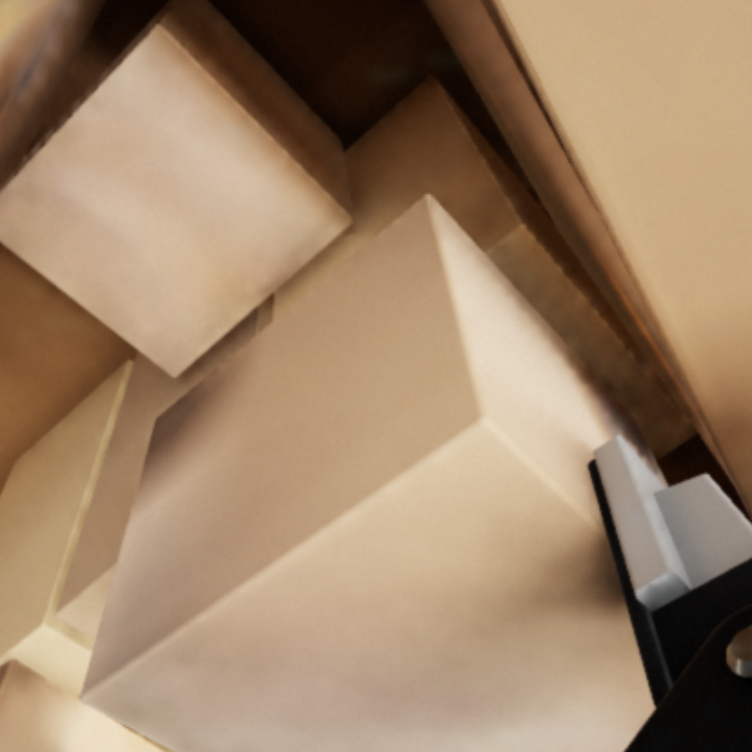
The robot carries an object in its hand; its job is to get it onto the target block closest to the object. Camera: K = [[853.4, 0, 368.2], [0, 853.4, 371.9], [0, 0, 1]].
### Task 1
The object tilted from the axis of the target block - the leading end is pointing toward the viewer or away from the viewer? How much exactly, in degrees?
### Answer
toward, 2.1°

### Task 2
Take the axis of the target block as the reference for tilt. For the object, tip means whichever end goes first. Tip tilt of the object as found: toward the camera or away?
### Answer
As found, the tip is tilted 2.1° toward the camera.

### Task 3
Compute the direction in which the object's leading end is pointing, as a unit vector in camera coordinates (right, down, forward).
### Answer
[-0.04, -0.56, 0.83]

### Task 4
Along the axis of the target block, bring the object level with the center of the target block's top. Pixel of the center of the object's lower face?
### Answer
(397, 412)

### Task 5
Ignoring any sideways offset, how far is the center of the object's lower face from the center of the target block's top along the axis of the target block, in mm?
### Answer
2.0 mm

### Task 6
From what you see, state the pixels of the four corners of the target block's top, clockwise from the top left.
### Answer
(265, 426), (520, 224), (696, 436), (460, 590)

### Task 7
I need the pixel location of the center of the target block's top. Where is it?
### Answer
(486, 431)

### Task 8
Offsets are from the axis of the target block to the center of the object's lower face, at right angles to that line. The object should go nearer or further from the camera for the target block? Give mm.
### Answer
Further, 8.8 mm.

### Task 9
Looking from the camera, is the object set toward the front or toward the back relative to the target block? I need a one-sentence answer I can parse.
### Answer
It is set toward the front.

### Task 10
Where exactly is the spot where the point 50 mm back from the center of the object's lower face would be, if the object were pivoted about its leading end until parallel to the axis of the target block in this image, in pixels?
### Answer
(440, 649)

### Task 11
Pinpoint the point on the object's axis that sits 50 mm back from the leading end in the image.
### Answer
(427, 661)

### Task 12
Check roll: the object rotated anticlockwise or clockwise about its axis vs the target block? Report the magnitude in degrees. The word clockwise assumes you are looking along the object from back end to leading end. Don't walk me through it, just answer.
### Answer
anticlockwise, 0.9°

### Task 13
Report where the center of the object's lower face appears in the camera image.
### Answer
(398, 418)

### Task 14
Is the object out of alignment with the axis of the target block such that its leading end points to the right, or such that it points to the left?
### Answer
right

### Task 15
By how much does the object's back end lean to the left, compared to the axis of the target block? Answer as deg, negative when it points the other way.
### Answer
+2.4
